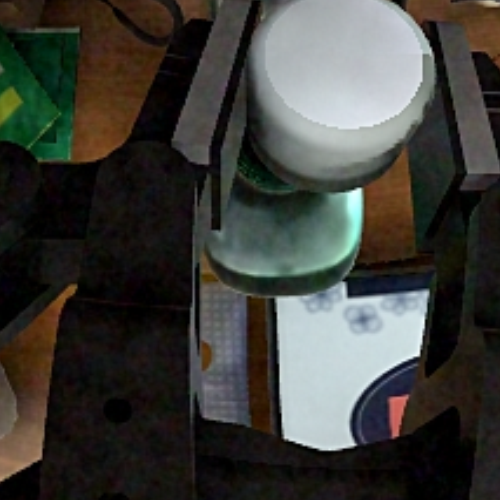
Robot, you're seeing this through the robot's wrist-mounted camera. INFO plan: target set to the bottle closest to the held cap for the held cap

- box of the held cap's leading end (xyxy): [245, 49, 406, 193]
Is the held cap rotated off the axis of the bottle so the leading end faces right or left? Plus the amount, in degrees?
2° left
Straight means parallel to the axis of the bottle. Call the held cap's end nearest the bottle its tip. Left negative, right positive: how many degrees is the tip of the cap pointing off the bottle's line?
-2°
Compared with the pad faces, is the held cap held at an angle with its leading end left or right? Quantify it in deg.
0°
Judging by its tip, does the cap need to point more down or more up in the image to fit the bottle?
up
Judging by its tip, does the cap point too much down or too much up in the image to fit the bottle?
down
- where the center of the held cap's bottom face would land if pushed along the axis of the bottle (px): (323, 127)
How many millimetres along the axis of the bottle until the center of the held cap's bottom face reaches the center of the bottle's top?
Unclear from nearly end-on: about 5 to 18 mm. A side view would help.
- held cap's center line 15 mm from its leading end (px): (337, 81)
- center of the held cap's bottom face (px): (327, 117)
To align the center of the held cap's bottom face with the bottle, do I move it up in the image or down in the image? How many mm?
0 mm
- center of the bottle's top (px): (279, 127)
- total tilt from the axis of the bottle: 11°
